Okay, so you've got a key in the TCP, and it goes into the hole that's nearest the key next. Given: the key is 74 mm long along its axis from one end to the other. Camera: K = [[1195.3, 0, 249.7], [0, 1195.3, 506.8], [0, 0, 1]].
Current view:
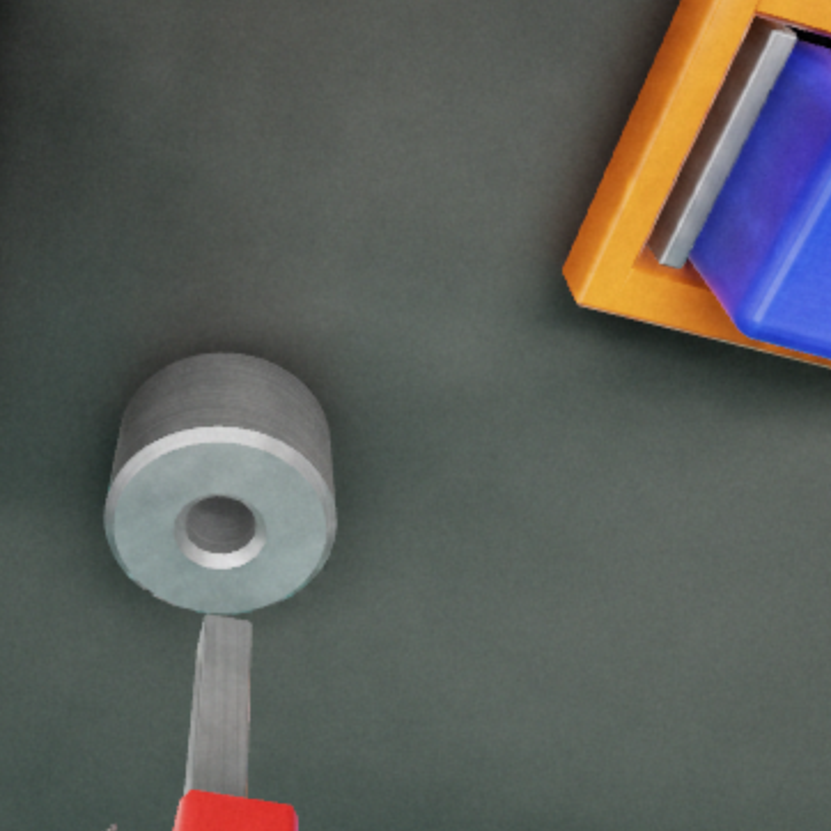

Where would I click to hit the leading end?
(224, 634)
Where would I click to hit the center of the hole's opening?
(220, 531)
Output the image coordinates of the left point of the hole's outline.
(176, 529)
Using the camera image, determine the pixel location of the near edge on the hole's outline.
(221, 495)
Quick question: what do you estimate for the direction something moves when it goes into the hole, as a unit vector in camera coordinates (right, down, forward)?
[0.01, -0.58, 0.82]
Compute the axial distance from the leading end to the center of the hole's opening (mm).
29.3
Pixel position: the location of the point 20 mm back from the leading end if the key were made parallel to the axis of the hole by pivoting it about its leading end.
(220, 720)
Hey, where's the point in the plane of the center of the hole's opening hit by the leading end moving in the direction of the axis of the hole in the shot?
(229, 530)
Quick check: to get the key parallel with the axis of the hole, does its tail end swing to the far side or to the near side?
far side
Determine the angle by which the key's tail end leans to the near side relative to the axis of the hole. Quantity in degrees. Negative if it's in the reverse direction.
+4
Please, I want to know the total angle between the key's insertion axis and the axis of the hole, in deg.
4
